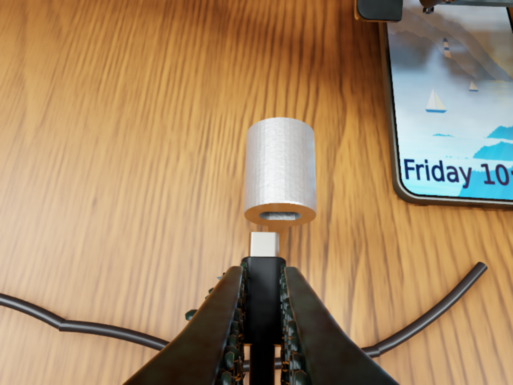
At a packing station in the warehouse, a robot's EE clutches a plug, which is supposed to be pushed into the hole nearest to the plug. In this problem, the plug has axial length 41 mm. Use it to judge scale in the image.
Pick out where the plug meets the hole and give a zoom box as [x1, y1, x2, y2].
[120, 115, 390, 385]
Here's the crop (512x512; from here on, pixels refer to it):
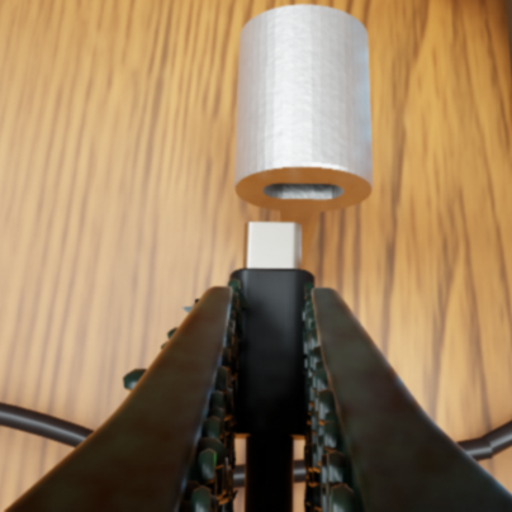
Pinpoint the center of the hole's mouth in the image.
(303, 191)
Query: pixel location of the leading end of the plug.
(272, 224)
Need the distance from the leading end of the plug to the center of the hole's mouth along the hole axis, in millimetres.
7.8 mm
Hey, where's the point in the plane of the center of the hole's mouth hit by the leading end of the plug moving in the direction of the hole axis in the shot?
(273, 174)
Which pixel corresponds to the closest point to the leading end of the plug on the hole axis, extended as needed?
(303, 239)
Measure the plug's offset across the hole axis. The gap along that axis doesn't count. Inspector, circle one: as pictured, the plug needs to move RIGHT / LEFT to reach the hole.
Right
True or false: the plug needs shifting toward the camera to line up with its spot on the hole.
False
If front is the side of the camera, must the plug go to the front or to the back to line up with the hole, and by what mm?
To the back, 7.3 mm.
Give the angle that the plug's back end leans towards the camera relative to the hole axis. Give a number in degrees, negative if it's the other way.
4.3
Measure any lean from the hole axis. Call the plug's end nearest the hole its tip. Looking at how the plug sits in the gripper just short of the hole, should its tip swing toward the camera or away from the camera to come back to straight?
Its tip should swing 4.3° toward the camera.
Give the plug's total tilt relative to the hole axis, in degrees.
4.3°
